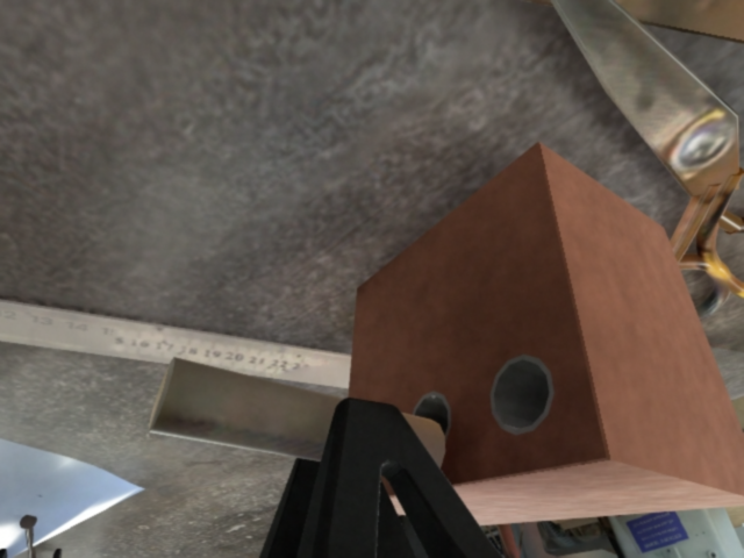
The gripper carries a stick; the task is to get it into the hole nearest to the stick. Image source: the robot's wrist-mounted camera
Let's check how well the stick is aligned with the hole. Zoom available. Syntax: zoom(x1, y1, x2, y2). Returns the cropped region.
zoom(220, 200, 540, 520)
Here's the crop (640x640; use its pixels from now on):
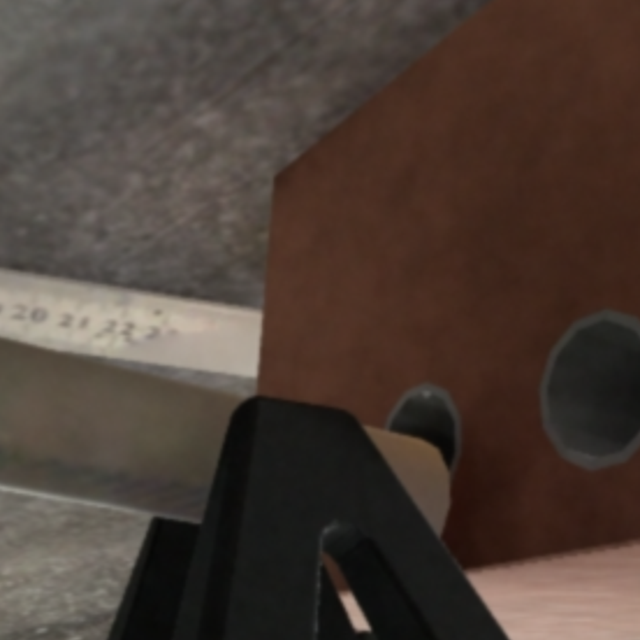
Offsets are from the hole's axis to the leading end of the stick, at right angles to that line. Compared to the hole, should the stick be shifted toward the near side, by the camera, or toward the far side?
Toward the far side, 4.6 mm.
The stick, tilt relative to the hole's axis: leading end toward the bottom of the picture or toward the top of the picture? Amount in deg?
up, 1°
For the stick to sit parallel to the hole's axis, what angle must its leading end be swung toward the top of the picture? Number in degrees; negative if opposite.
-1
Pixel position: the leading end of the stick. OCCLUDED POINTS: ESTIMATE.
(413, 498)
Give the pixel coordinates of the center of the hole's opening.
(417, 448)
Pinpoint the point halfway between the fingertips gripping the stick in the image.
(258, 437)
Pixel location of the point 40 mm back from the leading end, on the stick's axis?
(106, 435)
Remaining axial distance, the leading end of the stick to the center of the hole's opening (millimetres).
2.8 mm
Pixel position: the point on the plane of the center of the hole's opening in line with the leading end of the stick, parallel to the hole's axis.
(431, 502)
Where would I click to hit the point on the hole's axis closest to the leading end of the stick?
(401, 444)
